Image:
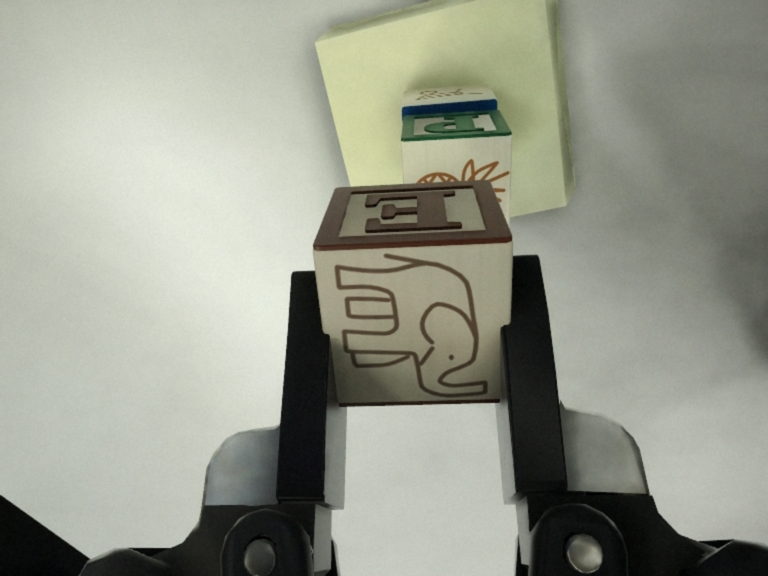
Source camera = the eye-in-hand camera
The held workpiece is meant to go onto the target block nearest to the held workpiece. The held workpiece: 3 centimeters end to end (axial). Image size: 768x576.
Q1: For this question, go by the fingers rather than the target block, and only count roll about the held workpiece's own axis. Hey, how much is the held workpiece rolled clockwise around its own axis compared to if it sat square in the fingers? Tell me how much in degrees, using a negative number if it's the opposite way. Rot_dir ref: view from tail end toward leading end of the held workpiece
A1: 1
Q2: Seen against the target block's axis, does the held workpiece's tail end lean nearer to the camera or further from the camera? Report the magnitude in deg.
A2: 1° nearer
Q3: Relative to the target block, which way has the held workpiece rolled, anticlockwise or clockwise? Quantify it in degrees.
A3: 0°
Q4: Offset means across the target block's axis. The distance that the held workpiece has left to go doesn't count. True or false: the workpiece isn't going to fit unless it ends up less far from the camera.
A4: False
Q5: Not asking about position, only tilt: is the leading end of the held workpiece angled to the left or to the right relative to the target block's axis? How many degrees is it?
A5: 1° left
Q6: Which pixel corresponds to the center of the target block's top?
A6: (456, 189)
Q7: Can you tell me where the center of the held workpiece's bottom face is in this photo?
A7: (415, 254)
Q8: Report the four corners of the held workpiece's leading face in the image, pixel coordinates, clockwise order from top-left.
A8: (334, 187), (490, 178), (488, 316), (348, 321)
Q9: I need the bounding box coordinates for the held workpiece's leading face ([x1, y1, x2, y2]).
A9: [334, 178, 490, 321]
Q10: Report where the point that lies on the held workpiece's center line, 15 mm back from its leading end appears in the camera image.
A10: (415, 288)
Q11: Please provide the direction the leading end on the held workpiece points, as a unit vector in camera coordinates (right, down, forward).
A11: [0.04, -0.45, 0.89]
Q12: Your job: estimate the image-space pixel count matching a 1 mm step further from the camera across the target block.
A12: 3.5
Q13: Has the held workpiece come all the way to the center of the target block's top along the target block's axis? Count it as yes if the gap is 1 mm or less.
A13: no
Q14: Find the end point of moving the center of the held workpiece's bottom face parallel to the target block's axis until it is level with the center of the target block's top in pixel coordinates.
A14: (416, 178)
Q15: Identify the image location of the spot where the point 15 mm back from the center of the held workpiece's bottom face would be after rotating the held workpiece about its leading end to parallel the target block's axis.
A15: (414, 289)
